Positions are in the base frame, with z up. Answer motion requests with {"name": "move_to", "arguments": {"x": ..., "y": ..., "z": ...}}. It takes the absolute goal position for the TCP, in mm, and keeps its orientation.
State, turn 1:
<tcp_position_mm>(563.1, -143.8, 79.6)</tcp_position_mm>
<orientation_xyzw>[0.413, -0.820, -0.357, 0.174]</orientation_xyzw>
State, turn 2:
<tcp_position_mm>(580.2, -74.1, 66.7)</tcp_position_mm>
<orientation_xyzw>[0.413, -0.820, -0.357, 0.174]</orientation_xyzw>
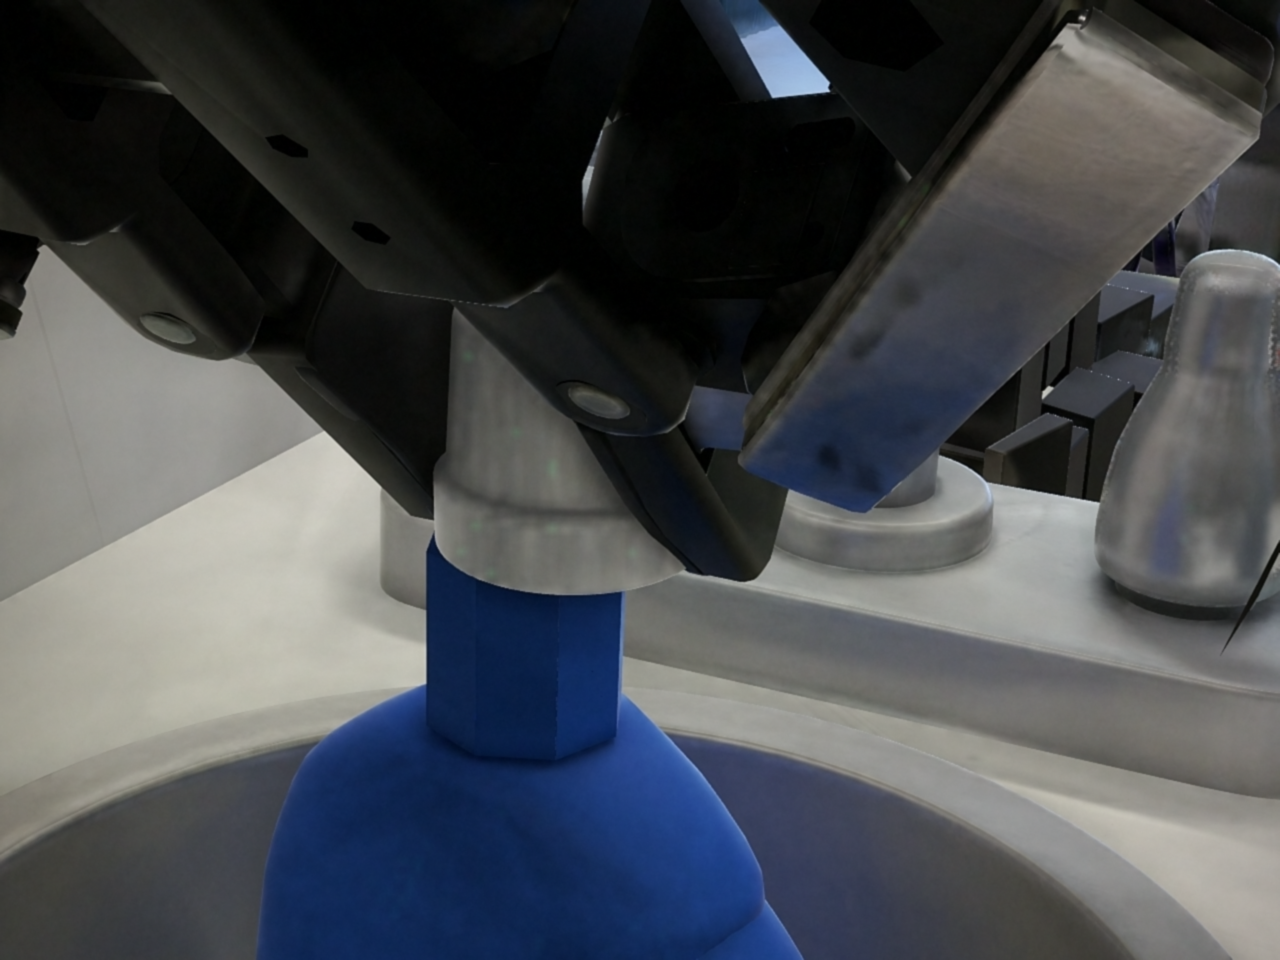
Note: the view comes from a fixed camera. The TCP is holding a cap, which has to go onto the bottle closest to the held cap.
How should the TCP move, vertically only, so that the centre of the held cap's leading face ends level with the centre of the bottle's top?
{"name": "move_to", "arguments": {"x": 580.2, "y": -74.1, "z": 63.3}}

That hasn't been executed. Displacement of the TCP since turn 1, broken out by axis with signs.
(17.1, 69.7, -12.9)
